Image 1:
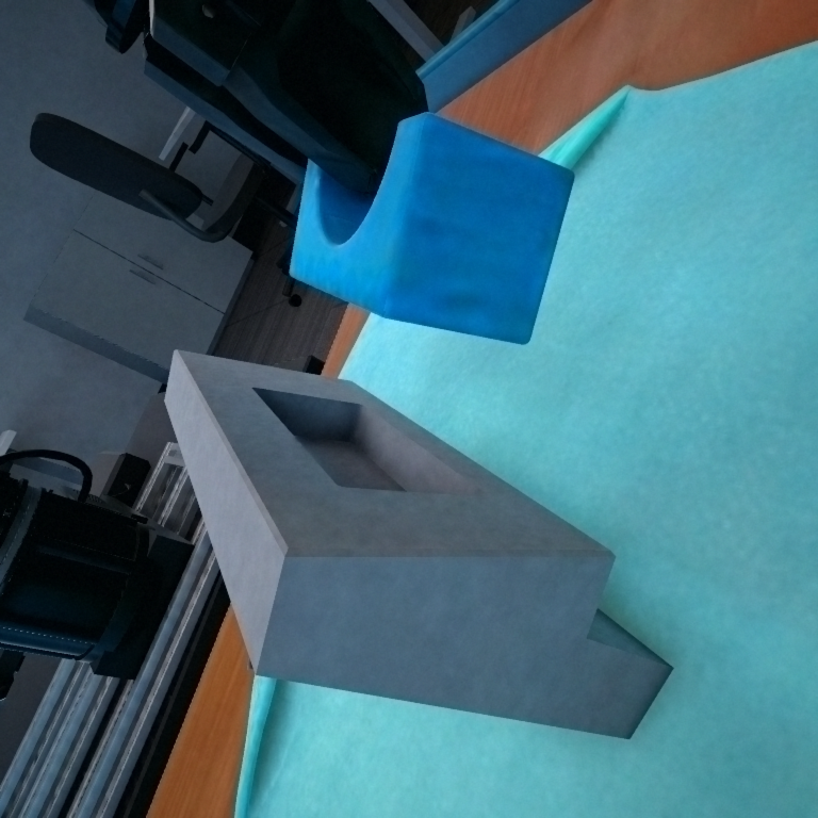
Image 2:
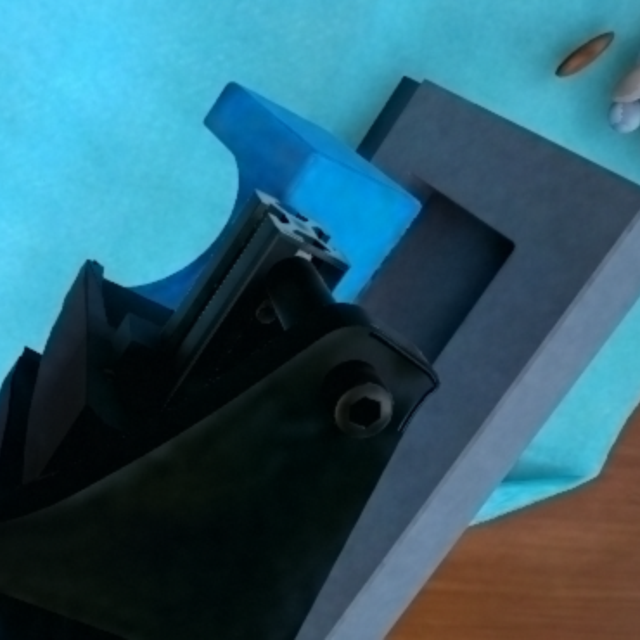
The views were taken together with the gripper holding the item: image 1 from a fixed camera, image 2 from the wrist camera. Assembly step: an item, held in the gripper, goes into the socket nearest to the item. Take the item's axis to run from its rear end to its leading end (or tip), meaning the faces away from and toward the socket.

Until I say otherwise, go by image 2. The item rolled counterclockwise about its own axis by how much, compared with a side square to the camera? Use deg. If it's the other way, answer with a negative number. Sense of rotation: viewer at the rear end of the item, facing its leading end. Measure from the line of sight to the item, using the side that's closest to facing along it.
-24
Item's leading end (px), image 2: [286, 285]
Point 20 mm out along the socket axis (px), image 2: [315, 299]
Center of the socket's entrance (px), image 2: [377, 320]
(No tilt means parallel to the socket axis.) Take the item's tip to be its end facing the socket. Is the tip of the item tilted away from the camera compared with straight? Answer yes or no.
yes
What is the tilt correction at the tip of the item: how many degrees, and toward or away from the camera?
3° toward the camera
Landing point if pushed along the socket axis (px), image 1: [356, 435]
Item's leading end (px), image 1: [389, 306]
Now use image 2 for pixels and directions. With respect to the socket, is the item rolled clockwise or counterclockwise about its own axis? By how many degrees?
2 degrees clockwise
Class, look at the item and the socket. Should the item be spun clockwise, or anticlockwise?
anticlockwise
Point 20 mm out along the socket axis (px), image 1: [376, 344]
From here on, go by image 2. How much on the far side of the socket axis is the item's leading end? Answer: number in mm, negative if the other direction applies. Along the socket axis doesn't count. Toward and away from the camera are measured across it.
0.1
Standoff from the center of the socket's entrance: 28.5 mm
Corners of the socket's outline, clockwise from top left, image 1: [250, 386], [362, 404], [491, 497], [338, 486]
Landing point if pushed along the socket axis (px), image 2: [378, 317]
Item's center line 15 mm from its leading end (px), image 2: [233, 266]
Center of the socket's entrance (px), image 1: [353, 434]
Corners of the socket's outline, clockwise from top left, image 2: [407, 169], [517, 244], [344, 490], [268, 380]
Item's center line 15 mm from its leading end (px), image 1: [406, 232]
